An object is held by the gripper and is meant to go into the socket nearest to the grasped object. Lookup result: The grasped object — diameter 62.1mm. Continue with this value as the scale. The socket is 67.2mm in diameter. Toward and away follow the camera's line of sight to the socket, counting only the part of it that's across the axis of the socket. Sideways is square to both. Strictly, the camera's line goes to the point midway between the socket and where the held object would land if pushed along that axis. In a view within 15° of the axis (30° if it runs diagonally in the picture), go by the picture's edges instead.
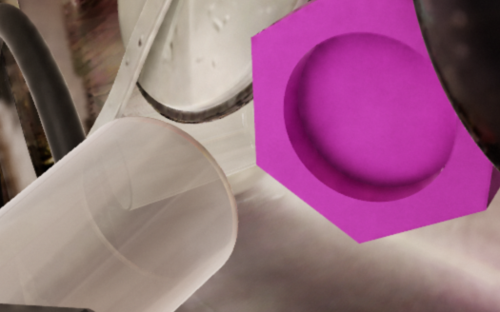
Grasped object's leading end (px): (155, 202)
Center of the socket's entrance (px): (364, 121)
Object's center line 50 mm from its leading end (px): (70, 278)
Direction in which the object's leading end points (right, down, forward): [0.48, -0.51, 0.71]
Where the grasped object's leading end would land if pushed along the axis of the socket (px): (264, 115)
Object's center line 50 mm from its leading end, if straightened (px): (59, 279)
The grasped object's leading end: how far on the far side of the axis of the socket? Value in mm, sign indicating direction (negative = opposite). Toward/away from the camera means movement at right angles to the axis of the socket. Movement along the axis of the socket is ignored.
+32.2
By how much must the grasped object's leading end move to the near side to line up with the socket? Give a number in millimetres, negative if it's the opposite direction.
+32.2
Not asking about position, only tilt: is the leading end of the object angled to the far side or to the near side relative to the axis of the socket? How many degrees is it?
Far side, 5°
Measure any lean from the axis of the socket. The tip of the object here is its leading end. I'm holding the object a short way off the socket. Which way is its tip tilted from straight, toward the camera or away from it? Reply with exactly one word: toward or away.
away
